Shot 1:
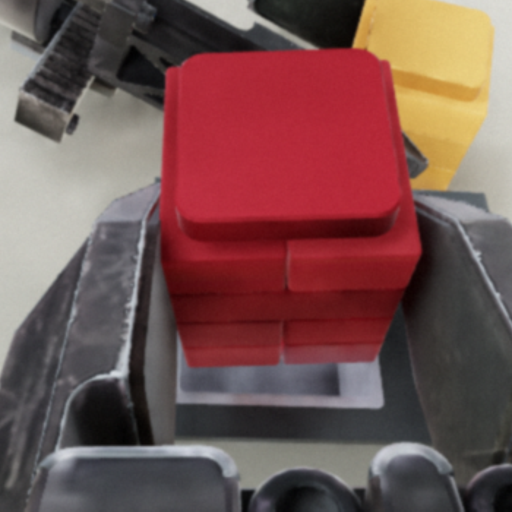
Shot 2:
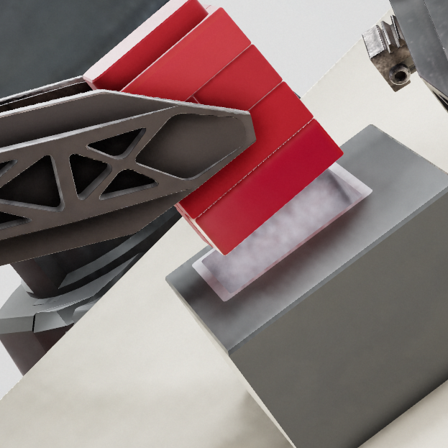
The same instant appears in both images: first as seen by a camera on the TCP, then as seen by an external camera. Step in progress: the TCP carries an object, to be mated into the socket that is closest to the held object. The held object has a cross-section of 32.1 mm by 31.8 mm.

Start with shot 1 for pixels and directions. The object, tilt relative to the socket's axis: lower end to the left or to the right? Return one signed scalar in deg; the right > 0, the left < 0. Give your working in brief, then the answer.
Lower end at x=276, y=281
30 mm back along its center line: x=281, y=187
If it were straight, that would be at x=303, y=176
The difference has a component of 18.9 px to the left
At about 7.04 px/mm, that's 18.9 / 7.04 = 2.7 mm
Its rear end leans asin(2.7 / 30) = 5° that way, so its lower end points to the right
So: 5
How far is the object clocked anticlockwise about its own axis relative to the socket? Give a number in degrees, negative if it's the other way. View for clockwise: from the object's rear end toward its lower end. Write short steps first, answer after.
Across its lower end, its midline runs from x=188, y=284 to x=366, y=279
Matched to the socket, that would run from x=188, y=283 to x=366, y=280
So it's rolled about 1° anticlockwise
So: 1
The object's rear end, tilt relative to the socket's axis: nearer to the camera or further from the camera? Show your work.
Lower end at x=276, y=281
30 mm back along its center line: x=281, y=187
If it were straight, that would be at x=303, y=176
The difference has a component of 14.8 px nearer to the camera
At about 5.46 px/mm, that's 14.8 / 5.46 = 2.7 mm
Its rear end leans asin(2.7 / 30) = 5° that way, so its lower end points further from the camera
So: nearer
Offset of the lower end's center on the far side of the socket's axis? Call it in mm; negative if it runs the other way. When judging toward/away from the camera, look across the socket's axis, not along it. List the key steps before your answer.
Shot 1: lower end at x=276, y=281, socket at x=273, y=309
Shot 2: lower end at x=272, y=198, socket at x=280, y=228
Let g be the gap along the axis, d the offset away from shot 1's camera, and s the offset to the right in shot 1
s ≈ -0.7 mm
In shot 1 it looks 4.9 mm out along the axis: 0.48 g + 0.88 d + 0.01 s = 4.9
In shot 2 it looks 5.8 mm out along the axis: 0.96 g - 0.05 d - 0.27 s = 5.8
Solving: g = 6.0 mm, d = 2.3 mm
So: 2.3
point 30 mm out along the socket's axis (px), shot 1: x=298, y=215
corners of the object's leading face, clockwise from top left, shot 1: x=189, y=210, x=356, y=205, x=376, y=363, x=186, y=368
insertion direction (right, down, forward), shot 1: [-0.08, 0.54, 0.84]
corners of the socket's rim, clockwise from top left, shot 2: x=200, y=261, x=326, y=166, x=363, y=195, x=230, y=294
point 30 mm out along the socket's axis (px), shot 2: x=196, y=113
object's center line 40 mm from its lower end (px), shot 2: x=147, y=48
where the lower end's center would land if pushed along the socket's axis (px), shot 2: x=289, y=221
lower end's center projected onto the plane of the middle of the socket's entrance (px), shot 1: x=272, y=297
